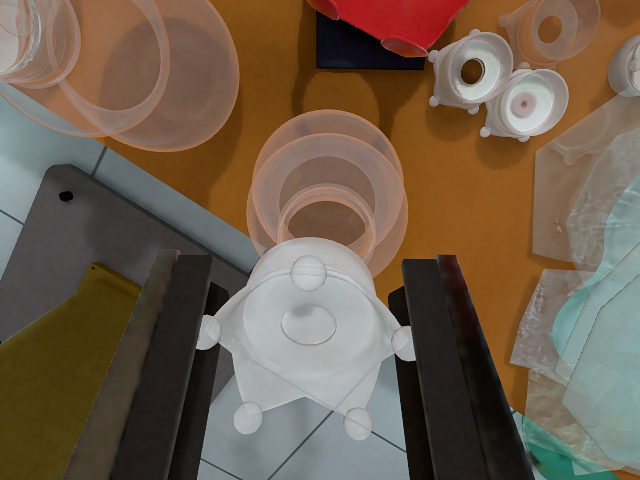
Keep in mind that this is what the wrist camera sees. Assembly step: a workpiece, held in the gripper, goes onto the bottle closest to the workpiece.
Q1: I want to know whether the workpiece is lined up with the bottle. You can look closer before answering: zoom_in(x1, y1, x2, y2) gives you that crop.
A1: zoom_in(190, 120, 510, 440)
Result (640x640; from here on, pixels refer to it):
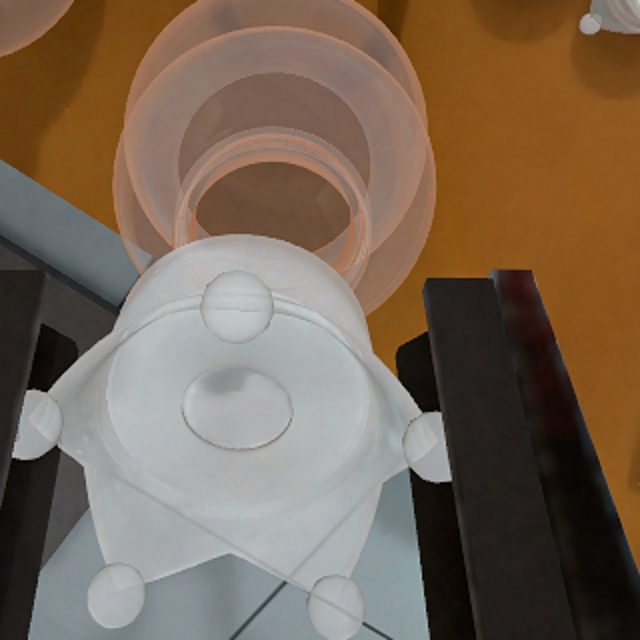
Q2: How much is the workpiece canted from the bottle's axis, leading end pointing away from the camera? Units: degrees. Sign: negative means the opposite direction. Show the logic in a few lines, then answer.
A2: If it were straight, the workpiece would be seen about 28° from end-on
It's seen about 34° from end-on
Its rear end leans 34 - 28 = 6° further from the camera, so its leading end points nearer to the camera
Answer: -6
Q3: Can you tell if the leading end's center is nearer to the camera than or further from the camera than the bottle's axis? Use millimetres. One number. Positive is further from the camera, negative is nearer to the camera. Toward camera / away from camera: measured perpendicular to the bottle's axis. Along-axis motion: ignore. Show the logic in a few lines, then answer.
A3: Leading end at [242, 348], bottle at [270, 245]
Gap along the axis ≈ 26.4 mm
Pushed straight on, it lands at [249, 281]
Its miss has a component of 37.5 px further from the camera
Scale that way ≈ 4.94 px/mm
Offset = 37.5 / 4.94 = 7.6 mm
Answer: 7.6
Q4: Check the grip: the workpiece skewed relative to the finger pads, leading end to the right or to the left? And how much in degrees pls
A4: Right, 2°
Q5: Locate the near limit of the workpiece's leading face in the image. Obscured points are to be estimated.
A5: [249, 233]
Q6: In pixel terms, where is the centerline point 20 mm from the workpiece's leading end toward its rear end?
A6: [234, 436]
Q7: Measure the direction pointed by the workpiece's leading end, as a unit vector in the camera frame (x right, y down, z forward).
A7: [0.03, -0.41, 0.91]
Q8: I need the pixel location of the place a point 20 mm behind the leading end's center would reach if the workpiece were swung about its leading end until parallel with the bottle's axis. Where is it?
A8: [234, 424]
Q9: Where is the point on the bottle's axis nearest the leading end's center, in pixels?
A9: [269, 305]
